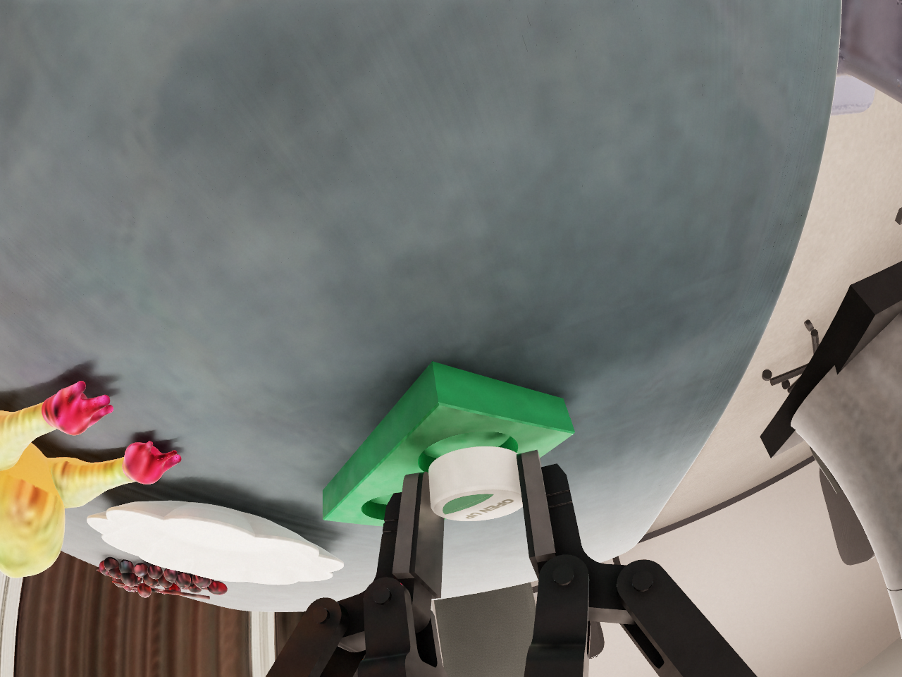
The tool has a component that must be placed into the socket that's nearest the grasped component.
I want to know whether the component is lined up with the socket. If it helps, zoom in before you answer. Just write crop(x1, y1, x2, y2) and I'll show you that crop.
crop(380, 310, 580, 510)
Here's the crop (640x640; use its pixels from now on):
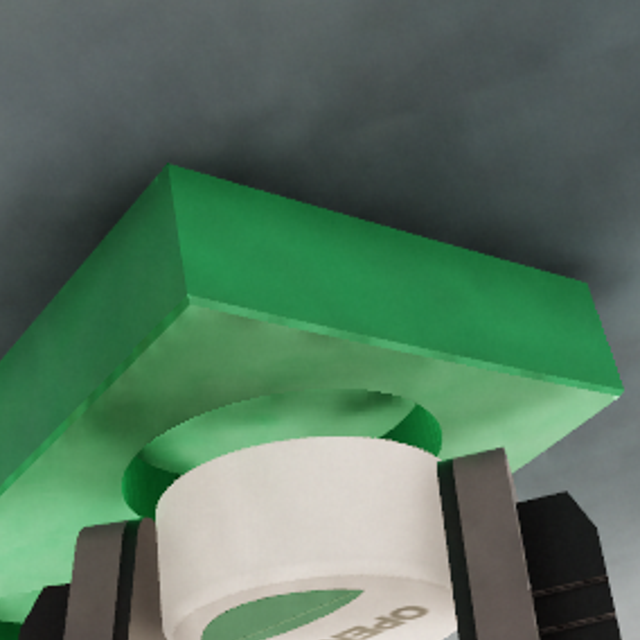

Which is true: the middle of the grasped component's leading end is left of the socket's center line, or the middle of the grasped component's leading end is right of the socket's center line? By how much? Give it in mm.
Right, 1.8 mm

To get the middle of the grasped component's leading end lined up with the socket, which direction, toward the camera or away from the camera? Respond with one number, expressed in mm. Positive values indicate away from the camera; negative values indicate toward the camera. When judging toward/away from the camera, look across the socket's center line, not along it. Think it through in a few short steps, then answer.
Leading end at (307, 506), socket at (283, 471)
Gap along the axis ≈ 8.9 mm
Pushed straight in, it lands at (293, 432)
Its miss has a component of 35.9 px toward the camera
Scale that way ≈ 3.97 px/mm
Offset = 35.9 / 3.97 = 9.0 mm
Answer: +9.0

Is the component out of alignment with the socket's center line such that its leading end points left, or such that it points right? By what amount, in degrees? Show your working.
Leading end at (307, 506)
10 mm back along its center line: (316, 594)
If it were straight, that would be at (324, 594)
The difference has a component of 8.2 px left
At about 9.96 px/mm, that's 8.2 / 9.96 = 0.8 mm
Its back end leans asin(0.8 / 10) = 5° that way, so its leading end points right
Answer: Right, 5°

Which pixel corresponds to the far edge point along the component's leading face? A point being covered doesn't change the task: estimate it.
(317, 563)

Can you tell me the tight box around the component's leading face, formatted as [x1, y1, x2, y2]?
[155, 435, 457, 565]

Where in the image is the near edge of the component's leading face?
(295, 437)

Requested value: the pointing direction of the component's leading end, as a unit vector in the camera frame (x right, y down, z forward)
[-0.06, -0.73, 0.68]

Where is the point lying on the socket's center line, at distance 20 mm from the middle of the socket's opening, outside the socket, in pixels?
(314, 634)
